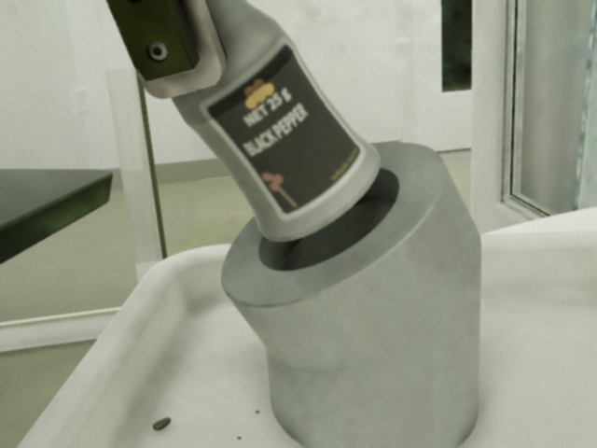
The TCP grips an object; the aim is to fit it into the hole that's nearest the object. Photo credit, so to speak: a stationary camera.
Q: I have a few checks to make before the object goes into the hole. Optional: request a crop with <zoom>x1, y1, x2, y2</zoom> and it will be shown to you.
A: <zoom>180, 30, 500, 350</zoom>
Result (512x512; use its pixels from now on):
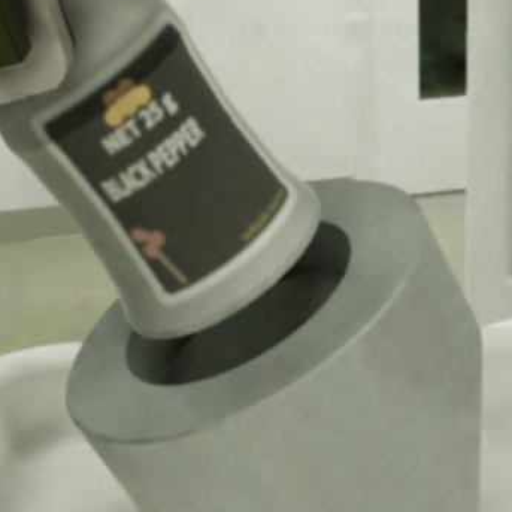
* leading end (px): (224,262)
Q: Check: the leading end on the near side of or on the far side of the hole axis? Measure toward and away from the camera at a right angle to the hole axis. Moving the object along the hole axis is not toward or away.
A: far side
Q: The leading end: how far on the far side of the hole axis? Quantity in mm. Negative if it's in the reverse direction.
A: 9
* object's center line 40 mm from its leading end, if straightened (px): (118,89)
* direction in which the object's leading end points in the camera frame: [0.55, 0.72, 0.42]
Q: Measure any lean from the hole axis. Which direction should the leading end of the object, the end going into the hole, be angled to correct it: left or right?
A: left
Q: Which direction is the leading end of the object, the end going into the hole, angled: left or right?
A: right
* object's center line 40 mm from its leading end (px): (105,98)
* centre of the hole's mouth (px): (234,298)
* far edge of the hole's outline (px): (208,255)
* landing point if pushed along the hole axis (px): (233,276)
